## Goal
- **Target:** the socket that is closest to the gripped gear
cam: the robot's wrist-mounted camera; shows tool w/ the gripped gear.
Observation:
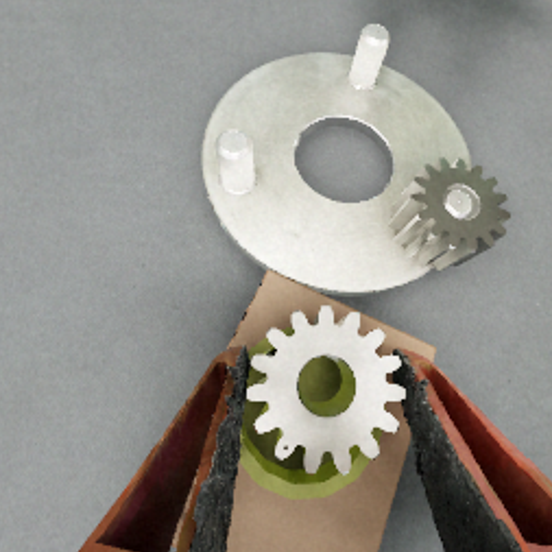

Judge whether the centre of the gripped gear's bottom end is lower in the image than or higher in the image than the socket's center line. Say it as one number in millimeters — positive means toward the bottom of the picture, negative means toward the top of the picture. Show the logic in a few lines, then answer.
Leading end at (319,378), socket at (307,405)
Gap along the axis ≈ 2.8 mm
Pushed straight in, it lands at (318,378)
Its miss has a component of 27.5 px toward the top of the picture
Scale that way ≈ 3.14 px/mm
Offset = 27.5 / 3.14 = 8.8 mm
Answer: -8.8

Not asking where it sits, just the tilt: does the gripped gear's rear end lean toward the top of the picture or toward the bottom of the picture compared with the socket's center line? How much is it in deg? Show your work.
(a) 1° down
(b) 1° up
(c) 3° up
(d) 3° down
Leading end at (319,378)
20 mm back along its center line: (324,383)
If it were straight, that would be at (331,379)
The difference has a component of 4.0 px toward the bottom of the picture
At about 3.82 px/mm, that's 4.0 / 3.82 = 1.0 mm
Its rear end leans asin(1.0 / 20) = 3° that way, so its leading end points toward the top of the picture
Answer: d

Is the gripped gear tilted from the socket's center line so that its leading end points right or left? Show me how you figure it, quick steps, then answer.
Leading end at (319,378)
20 mm back along its center line: (324,383)
If it were straight, that would be at (331,379)
The difference has a component of 6.3 px left
At about 3.55 px/mm, that's 6.3 / 3.55 = 1.8 mm
Its rear end leans asin(1.8 / 20) = 5° that way, so its leading end points right
Answer: Right

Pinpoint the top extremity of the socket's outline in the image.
(307,336)

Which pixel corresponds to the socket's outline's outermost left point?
(237,406)

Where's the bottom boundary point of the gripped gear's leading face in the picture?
(319,448)

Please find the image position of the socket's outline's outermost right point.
(373,404)
